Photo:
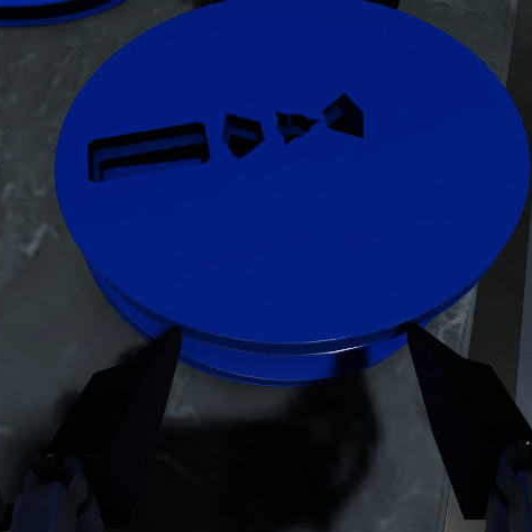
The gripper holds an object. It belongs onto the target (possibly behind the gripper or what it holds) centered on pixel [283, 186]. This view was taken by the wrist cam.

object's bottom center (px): (294, 147)
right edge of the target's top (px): (461, 245)
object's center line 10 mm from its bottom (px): (293, 128)
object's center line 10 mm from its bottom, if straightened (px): (299, 129)
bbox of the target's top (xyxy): [69, 49, 461, 380]
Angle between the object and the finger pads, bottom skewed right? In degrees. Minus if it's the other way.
0
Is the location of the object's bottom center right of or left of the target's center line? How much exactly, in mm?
0.7 mm left
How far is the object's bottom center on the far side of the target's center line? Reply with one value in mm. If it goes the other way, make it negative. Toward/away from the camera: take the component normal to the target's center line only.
-0.6
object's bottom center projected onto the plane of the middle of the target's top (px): (281, 187)
